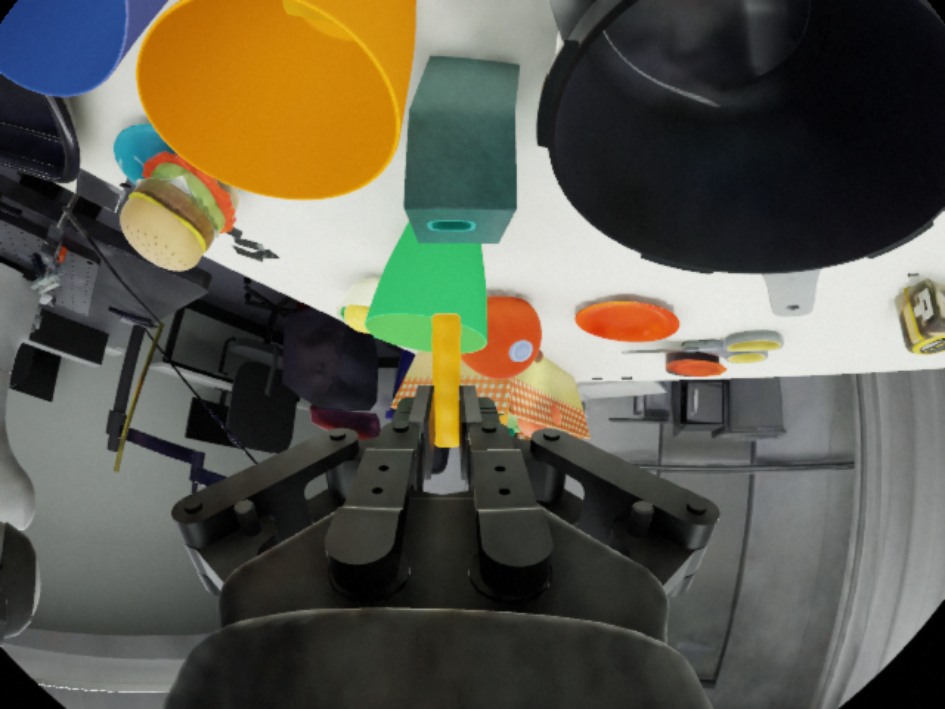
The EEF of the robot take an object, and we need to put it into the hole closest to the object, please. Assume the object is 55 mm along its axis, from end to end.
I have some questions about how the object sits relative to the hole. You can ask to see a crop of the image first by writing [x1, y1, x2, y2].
[320, 150, 640, 470]
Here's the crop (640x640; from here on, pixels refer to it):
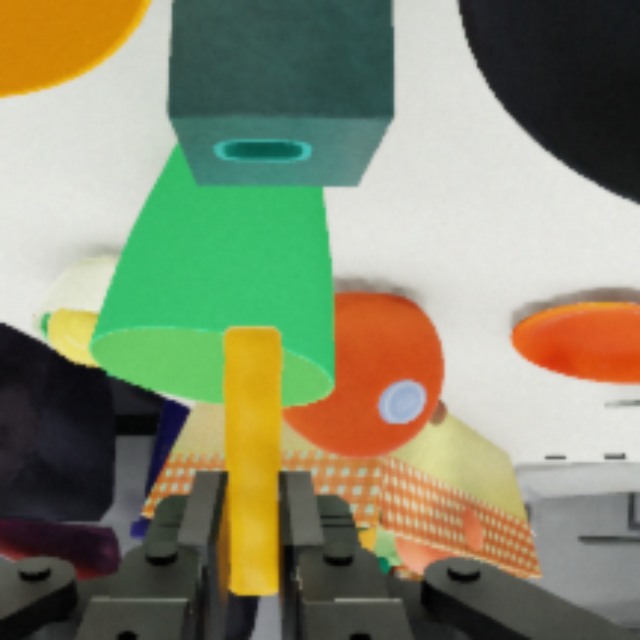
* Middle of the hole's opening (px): x=263, y=151
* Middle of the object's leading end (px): x=252, y=327
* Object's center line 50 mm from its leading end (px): x=253, y=567
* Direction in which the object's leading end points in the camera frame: [0.01, -0.98, -0.20]
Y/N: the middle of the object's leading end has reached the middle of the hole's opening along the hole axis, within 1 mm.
No
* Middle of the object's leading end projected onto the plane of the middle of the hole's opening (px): x=254, y=156
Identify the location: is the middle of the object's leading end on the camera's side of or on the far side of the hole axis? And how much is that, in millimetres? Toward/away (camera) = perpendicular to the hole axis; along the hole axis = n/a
Hard to tell from this view: probably between 1.0 mm to the camera's side and 9.0 mm to the far side. I'd look again from closer, or from another side.
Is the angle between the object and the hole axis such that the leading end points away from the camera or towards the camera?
Towards
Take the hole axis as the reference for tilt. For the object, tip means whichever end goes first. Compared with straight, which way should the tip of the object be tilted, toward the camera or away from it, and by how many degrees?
Away from the camera, 7.9°
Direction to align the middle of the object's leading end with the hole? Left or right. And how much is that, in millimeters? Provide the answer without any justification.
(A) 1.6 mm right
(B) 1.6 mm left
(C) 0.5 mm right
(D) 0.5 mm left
A
